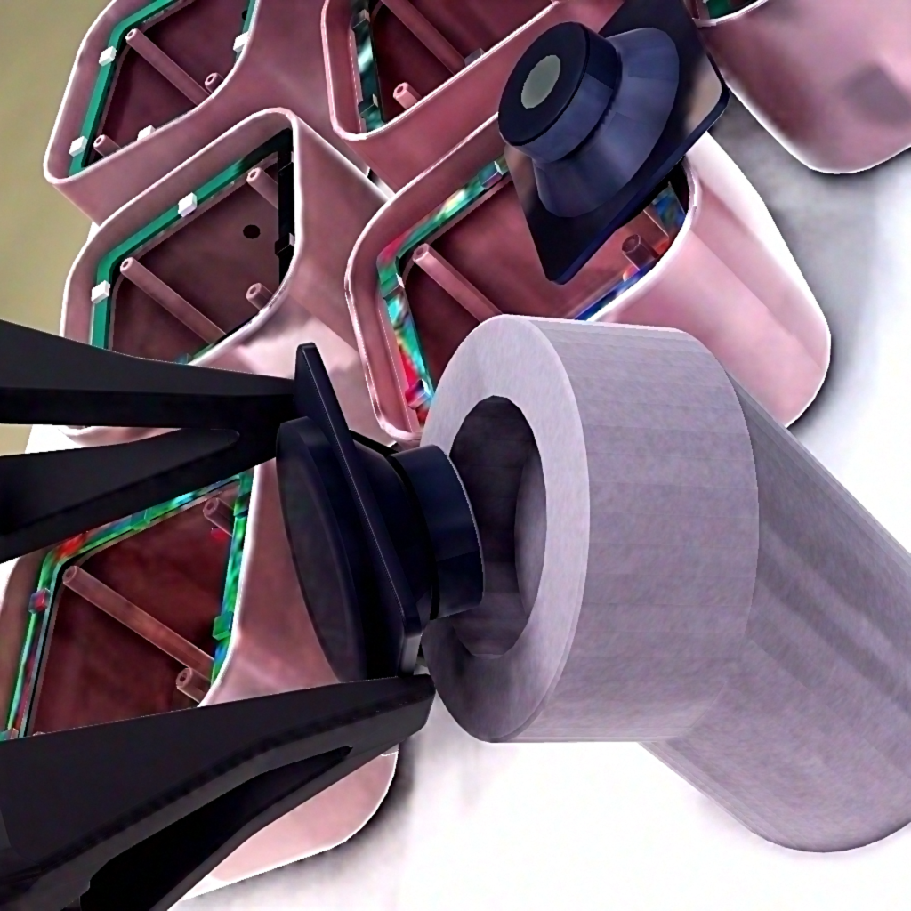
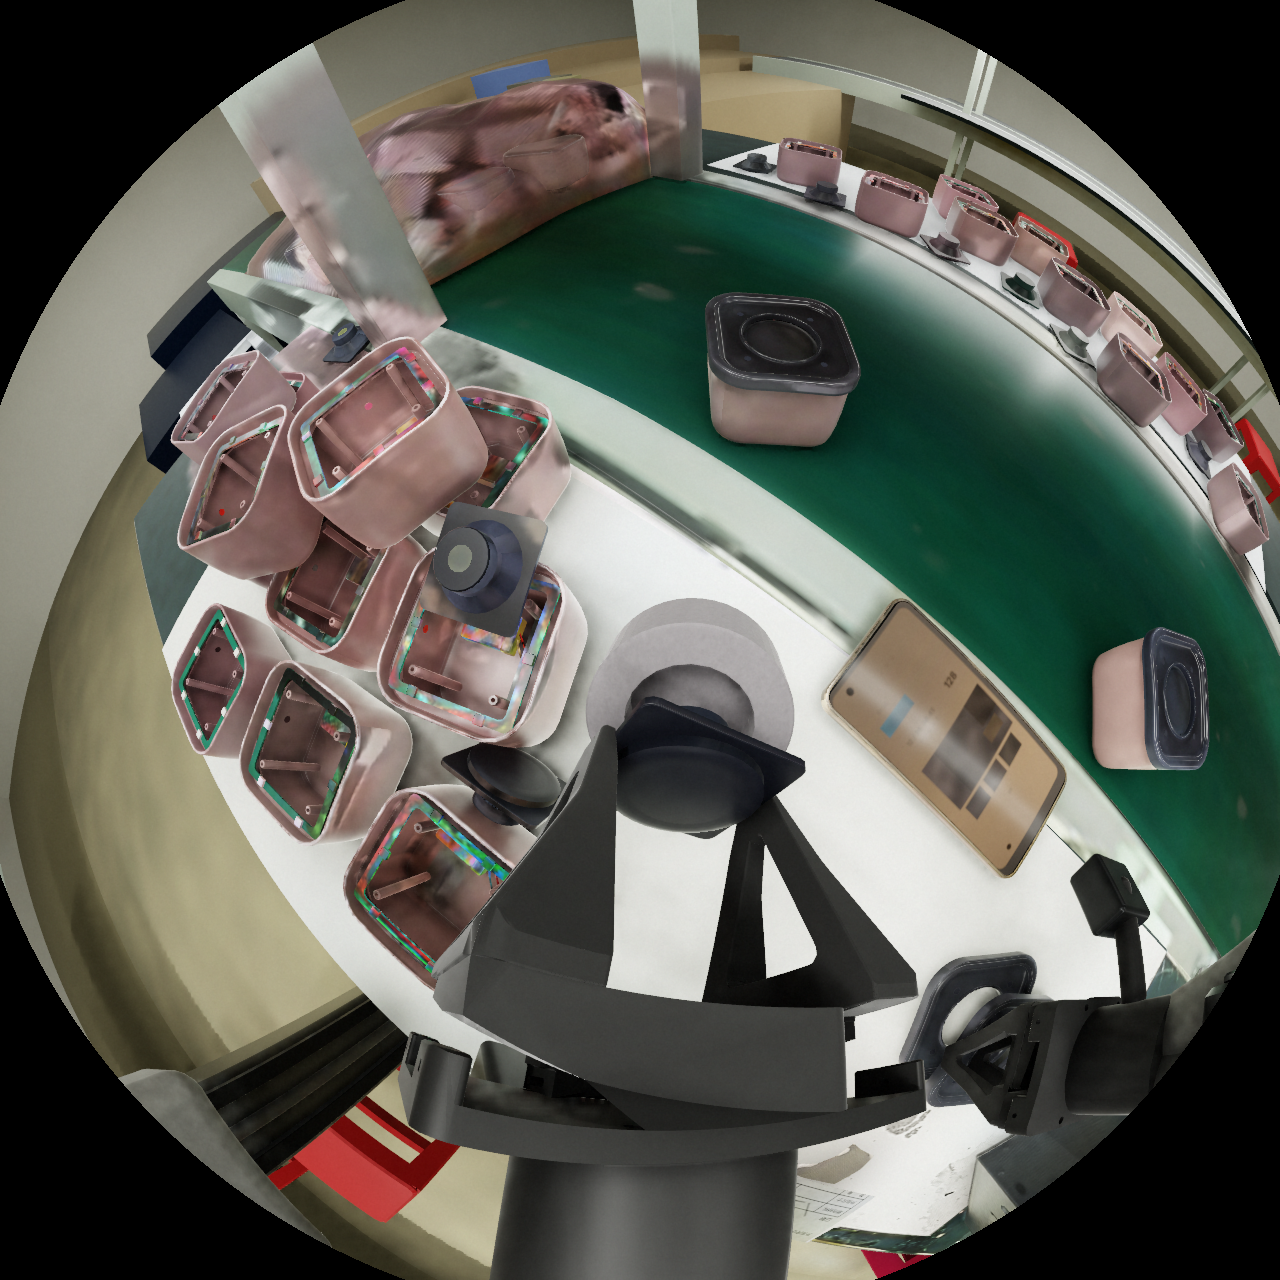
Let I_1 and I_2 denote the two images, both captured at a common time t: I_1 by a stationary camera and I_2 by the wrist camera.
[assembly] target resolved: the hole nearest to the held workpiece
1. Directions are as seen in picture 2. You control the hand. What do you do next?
Tilt the held workpiece's back end 19° closer to the camera, pivoting on its leading end. Then guide it straight in.
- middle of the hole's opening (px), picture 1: [489, 527]
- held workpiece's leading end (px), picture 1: [456, 525]
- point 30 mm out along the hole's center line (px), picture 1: [318, 520]
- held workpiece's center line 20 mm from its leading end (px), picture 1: [340, 556]
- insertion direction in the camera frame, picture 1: [0.92, 0.05, 0.40]
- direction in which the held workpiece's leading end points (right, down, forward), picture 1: [0.94, -0.25, 0.25]
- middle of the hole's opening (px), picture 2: [689, 724]
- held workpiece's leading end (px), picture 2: [687, 733]
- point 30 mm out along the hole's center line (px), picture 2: [683, 778]
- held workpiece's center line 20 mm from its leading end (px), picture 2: [683, 785]
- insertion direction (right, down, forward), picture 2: [0.14, -0.34, 0.93]
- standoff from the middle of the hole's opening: 5.8 mm
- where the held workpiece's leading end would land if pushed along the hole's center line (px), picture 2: [688, 724]
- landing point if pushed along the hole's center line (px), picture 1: [488, 526]
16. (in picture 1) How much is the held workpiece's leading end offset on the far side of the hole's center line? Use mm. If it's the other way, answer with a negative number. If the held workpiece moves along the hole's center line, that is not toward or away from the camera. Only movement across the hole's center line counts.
+0.3
